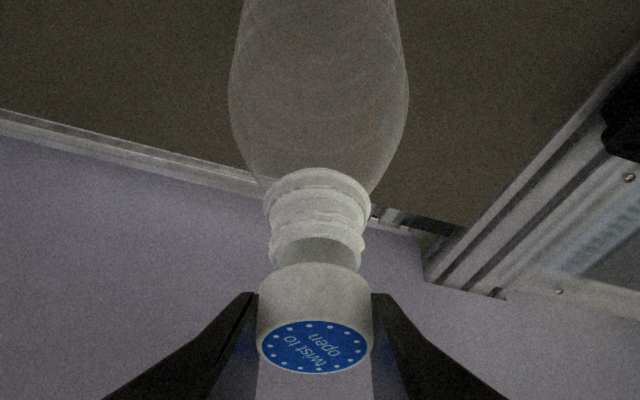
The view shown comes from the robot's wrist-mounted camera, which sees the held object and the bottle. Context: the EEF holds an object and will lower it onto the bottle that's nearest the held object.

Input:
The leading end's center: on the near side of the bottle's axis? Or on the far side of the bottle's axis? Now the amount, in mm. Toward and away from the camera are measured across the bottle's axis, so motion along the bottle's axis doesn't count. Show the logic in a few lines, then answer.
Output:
Leading end at (314, 296), bottle at (316, 262)
Gap along the axis ≈ 9.6 mm
Pushed straight on, it lands at (315, 266)
Its miss has a component of 4.2 px to the far side
Scale that way ≈ 2.1 px/mm
Offset = 4.2 / 2.1 = 2.0 mm
So: Far side, 2.0 mm
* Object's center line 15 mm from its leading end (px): (314, 346)
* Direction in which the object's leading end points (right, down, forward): [0.00, -0.73, 0.69]
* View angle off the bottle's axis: 54°
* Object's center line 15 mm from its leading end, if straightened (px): (314, 347)
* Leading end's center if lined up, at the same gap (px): (315, 292)
